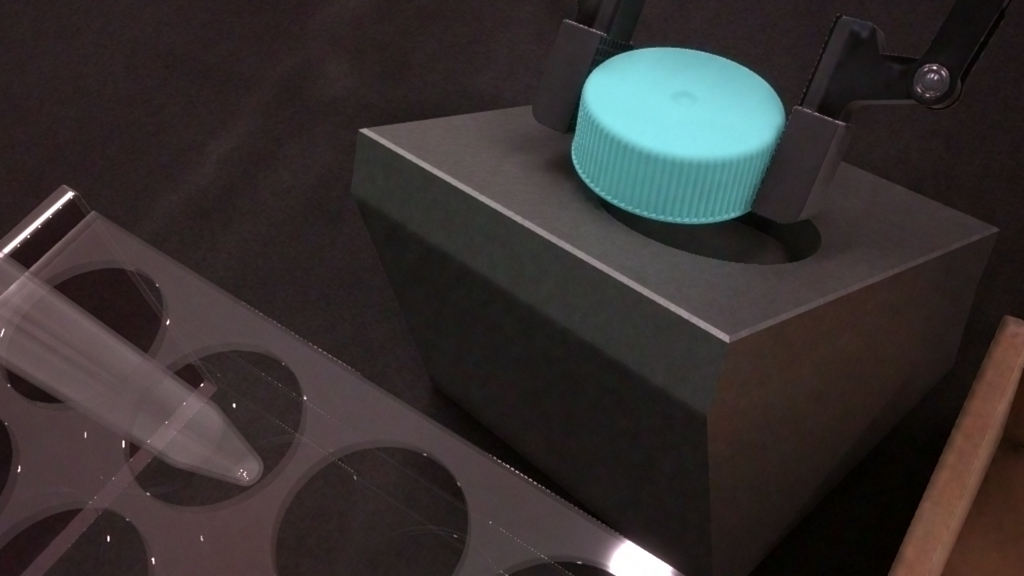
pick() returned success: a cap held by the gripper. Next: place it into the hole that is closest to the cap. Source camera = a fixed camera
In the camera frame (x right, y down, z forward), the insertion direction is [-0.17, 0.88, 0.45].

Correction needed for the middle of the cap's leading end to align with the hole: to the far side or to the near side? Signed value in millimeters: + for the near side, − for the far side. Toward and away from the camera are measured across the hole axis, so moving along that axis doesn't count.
+1.4

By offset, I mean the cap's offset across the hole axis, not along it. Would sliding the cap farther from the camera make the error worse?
Yes

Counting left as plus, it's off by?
8.1 mm

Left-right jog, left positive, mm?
-8.1 mm

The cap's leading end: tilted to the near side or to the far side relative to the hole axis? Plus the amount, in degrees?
16° to the far side

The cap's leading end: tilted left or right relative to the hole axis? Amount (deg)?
2° right

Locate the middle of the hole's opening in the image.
(707, 211)

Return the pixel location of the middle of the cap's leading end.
(672, 160)

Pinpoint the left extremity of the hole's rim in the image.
(595, 183)

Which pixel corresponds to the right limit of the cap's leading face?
(772, 182)

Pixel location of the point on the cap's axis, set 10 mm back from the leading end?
(682, 112)

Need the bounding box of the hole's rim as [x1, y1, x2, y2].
[594, 166, 821, 264]

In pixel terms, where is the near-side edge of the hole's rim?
(698, 255)

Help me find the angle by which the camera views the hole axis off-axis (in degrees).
69

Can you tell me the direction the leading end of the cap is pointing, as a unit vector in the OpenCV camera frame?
[-0.07, 0.74, 0.67]

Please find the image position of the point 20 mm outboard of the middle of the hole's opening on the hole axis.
(737, 102)

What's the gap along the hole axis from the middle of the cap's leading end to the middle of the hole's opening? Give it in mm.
7.0 mm

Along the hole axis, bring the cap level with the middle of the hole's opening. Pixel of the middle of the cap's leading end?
(662, 197)

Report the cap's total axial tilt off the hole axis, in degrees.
16
